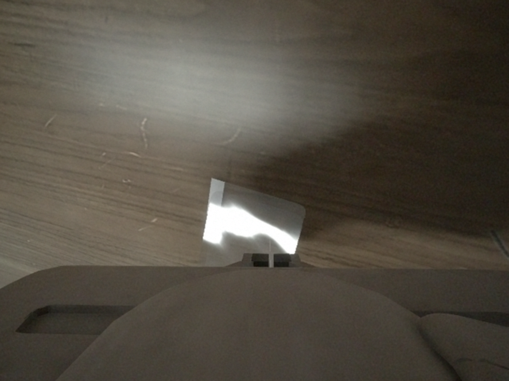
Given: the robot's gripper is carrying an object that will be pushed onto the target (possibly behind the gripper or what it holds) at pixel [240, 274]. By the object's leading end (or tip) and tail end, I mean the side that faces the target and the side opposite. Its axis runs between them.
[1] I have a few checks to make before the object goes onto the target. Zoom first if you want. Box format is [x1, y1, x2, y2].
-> [100, 70, 400, 370]
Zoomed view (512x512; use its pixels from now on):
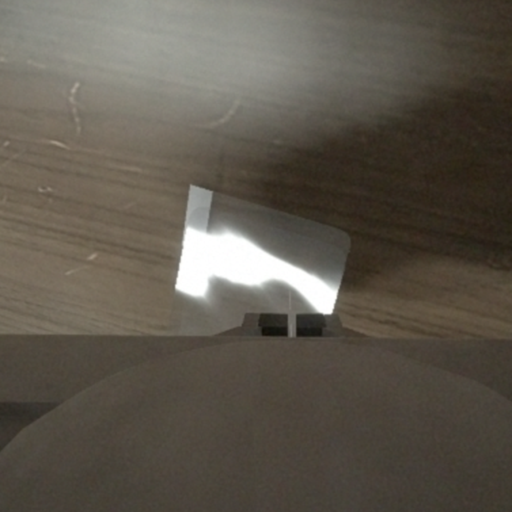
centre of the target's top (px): [239, 349]
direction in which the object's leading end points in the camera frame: [0.24, -0.25, 0.94]
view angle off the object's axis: 39°
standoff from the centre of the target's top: 25 mm
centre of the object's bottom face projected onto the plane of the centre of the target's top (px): [244, 352]

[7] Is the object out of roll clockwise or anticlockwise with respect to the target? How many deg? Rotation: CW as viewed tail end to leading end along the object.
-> anticlockwise, 1°

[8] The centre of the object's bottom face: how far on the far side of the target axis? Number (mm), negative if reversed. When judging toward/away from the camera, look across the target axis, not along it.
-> 0

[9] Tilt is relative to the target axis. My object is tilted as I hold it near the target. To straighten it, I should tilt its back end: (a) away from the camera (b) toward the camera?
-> a

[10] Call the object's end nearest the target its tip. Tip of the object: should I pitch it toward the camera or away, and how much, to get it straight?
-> Toward, 14°

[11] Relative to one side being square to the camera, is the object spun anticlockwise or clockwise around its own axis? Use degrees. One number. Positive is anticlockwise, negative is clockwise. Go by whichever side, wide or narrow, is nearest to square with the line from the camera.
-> 11
